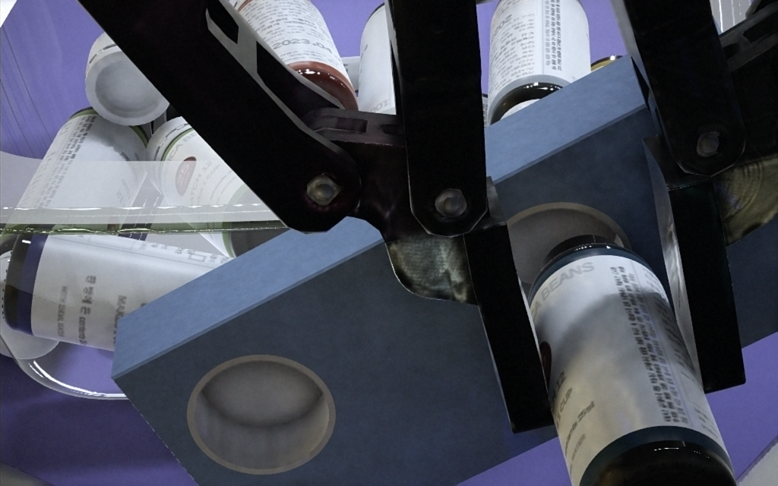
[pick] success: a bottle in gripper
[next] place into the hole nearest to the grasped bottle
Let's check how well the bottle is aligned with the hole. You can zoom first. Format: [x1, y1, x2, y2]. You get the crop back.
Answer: [290, 36, 740, 486]
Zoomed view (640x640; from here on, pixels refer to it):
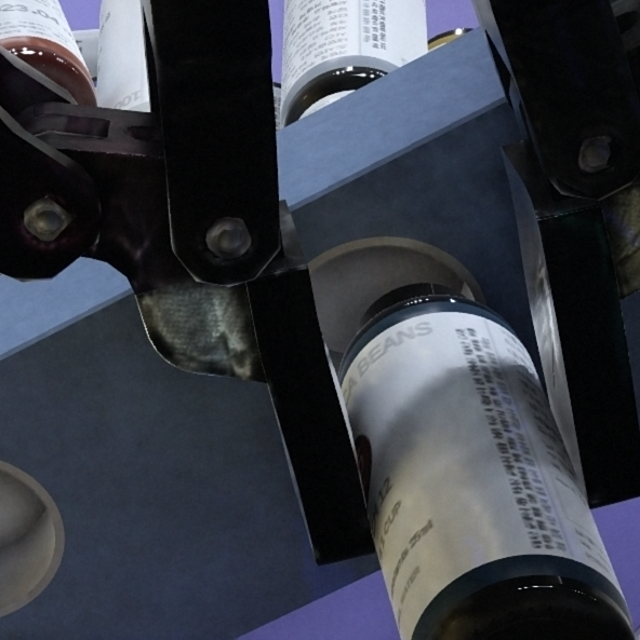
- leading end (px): (418, 338)
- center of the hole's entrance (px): (379, 330)
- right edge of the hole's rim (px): (478, 311)
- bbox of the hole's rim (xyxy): [279, 245, 479, 413]
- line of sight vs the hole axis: 33 deg
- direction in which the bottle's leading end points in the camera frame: [-0.09, -0.50, 0.86]
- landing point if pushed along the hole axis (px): (415, 326)
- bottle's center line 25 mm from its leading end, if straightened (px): (441, 453)

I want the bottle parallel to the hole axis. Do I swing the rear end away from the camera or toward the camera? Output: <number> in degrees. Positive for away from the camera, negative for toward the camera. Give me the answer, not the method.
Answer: 1
